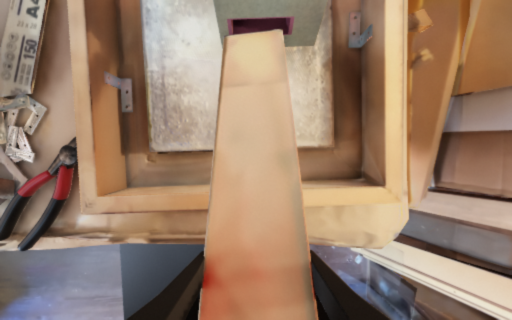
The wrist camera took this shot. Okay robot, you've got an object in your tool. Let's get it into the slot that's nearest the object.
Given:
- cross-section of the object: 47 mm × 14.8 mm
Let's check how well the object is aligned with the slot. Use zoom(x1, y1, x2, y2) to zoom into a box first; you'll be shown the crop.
zoom(90, 0, 390, 300)
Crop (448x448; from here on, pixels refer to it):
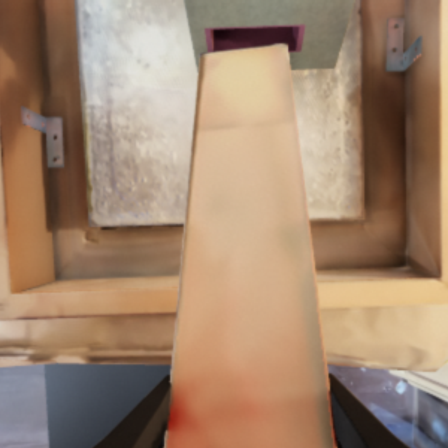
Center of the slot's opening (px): (254, 40)
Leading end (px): (244, 60)
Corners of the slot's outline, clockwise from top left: (210, 29), (299, 26), (296, 50), (213, 53)
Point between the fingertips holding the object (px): (249, 390)
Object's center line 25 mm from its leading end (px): (245, 88)
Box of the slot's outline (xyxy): [210, 26, 299, 53]
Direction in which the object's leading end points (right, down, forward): [-0.03, -0.84, 0.54]
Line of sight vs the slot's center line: 42°
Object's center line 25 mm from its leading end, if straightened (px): (246, 98)
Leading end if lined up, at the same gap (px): (255, 57)
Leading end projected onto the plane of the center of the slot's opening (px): (243, 43)
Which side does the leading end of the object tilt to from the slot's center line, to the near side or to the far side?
Far side
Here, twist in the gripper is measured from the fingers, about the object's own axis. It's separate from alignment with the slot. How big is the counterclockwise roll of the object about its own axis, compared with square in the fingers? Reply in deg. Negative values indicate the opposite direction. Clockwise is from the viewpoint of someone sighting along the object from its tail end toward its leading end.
5
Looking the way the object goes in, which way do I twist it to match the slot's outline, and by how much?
Clockwise, 5°
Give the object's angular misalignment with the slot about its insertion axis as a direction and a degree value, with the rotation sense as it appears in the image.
anticlockwise 5 deg
